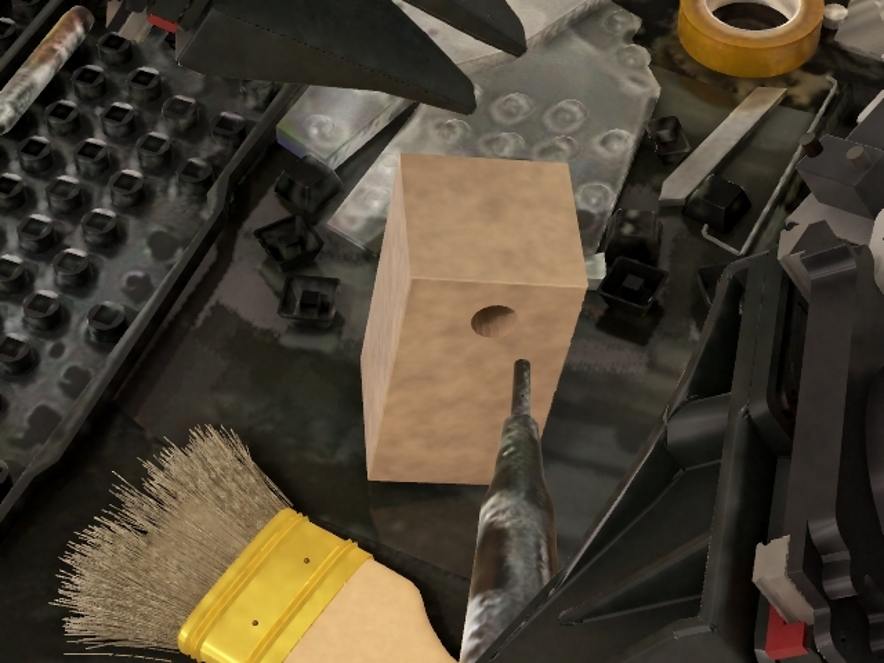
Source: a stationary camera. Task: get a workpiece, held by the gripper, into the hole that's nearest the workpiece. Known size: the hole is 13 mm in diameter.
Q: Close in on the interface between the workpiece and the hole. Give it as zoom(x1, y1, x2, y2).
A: zoom(400, 250, 630, 480)
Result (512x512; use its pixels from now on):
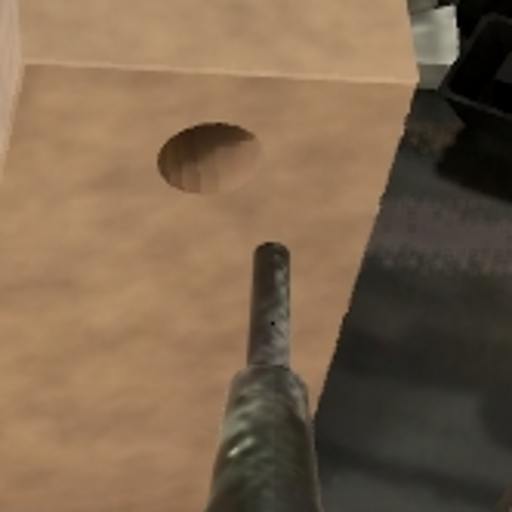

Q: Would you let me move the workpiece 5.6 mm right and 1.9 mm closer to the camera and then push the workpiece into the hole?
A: No. That move goes the wrong way. Tilt the workpiece's back end 6 degrees right and 8 degrees farther from the camera, pivoting on its leading end. Shift the workpiece 5.6 mm left and 1.9 mm closer to the camera. Then push it straight in.

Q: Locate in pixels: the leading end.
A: [271, 255]

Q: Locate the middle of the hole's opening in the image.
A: [211, 159]

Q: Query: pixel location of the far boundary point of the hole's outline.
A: [215, 194]

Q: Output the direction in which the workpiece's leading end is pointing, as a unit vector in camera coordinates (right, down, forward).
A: [0.05, -0.66, 0.75]

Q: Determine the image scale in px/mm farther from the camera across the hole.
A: 5.5

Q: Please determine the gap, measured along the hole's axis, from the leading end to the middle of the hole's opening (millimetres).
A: 14.6 mm

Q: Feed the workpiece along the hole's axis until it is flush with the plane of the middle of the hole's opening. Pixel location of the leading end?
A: [259, 163]

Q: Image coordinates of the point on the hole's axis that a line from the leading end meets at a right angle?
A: [222, 251]
